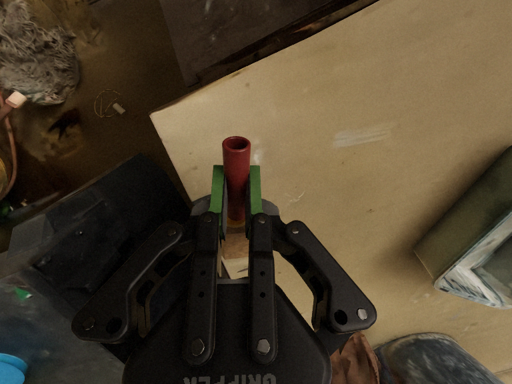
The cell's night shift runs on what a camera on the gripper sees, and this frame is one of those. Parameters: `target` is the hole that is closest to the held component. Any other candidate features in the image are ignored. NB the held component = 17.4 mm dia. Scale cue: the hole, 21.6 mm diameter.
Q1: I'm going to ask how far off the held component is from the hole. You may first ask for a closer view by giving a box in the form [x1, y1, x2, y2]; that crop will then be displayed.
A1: [200, 130, 300, 230]
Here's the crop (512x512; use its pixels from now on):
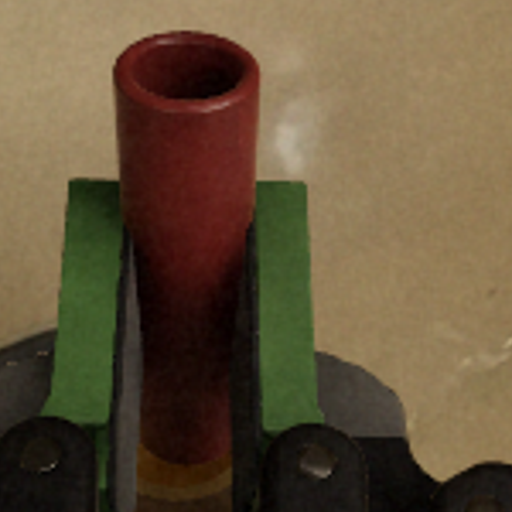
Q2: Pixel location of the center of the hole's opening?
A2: [178, 430]
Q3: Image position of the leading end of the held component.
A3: [188, 424]
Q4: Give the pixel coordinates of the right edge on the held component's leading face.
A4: [243, 424]
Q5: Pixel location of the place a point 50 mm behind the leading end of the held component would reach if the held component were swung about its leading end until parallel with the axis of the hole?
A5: [191, 187]
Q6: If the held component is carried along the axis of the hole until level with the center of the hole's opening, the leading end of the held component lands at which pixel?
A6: [188, 431]
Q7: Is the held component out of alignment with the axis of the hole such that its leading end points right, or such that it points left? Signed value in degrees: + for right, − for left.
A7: 1
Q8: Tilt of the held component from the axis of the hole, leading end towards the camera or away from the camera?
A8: Towards
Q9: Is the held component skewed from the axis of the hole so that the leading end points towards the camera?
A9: Yes
